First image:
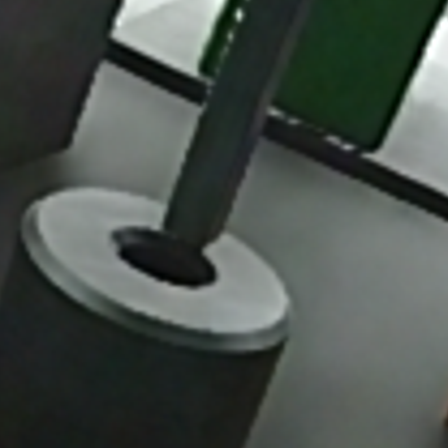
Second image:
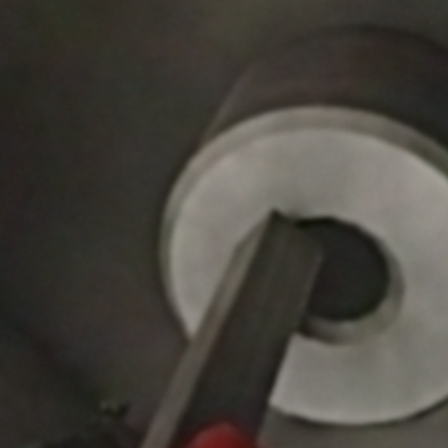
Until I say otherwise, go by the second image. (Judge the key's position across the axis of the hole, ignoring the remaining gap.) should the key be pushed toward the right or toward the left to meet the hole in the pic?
toward the right
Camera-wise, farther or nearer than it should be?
Nearer
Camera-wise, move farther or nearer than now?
Farther
